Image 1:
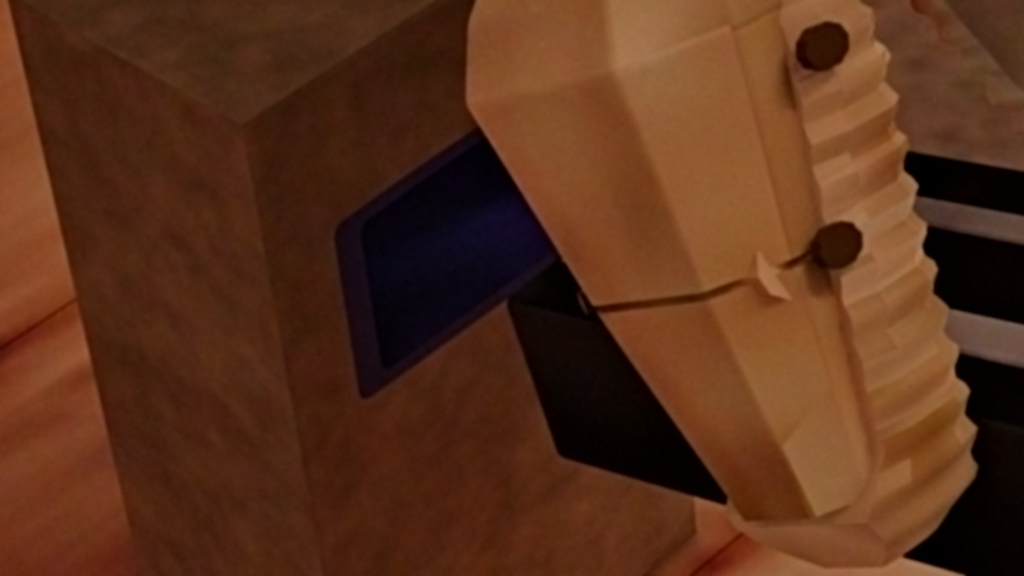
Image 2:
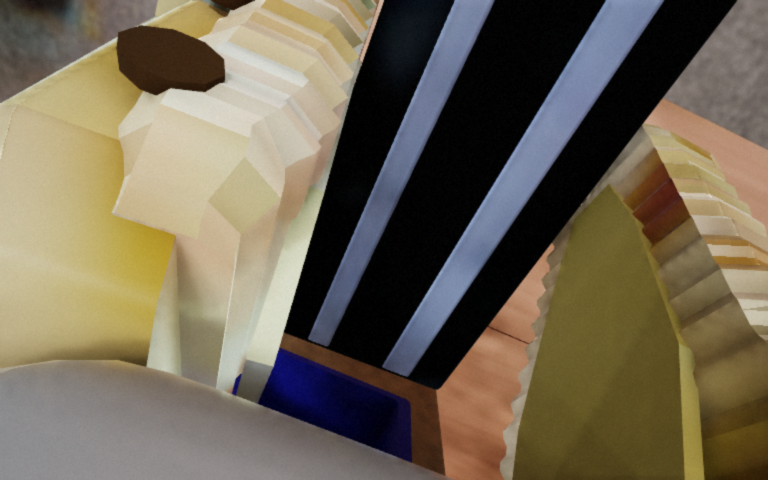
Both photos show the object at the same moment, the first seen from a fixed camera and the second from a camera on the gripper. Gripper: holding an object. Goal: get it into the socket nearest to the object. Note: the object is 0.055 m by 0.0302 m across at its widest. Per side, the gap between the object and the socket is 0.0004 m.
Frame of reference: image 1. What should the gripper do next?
Tilt the object's tail end 11° toward the bottom of the picture and 11° away from the viewer, pivoting on its leading end. Shift the object 1.4 mm toward the bottom of the picture and 1.4 mm away from the viewer. Then slide it straight in.

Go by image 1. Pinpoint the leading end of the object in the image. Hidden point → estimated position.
[647, 285]

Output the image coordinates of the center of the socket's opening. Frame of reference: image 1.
[495, 212]

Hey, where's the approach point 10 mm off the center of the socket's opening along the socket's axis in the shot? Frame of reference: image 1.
[539, 237]

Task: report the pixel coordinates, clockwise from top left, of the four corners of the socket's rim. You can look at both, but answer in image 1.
[358, 223], [607, 54], [620, 203], [382, 373]

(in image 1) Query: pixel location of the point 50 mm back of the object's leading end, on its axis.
[890, 342]

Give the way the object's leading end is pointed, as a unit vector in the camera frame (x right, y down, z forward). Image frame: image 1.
[-0.67, -0.16, 0.72]

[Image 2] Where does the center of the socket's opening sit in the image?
[326, 400]

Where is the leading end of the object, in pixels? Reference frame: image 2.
[363, 327]

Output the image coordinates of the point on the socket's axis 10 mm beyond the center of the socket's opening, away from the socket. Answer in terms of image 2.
[337, 378]

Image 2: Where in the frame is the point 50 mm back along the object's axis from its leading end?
[427, 206]

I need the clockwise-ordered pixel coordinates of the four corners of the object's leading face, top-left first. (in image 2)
[297, 268], [441, 325], [438, 393], [267, 329]

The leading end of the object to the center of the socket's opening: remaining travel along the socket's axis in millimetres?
33.4 mm

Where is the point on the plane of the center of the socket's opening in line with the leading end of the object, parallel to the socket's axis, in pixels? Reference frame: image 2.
[324, 403]

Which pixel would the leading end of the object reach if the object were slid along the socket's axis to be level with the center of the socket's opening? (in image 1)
[495, 202]
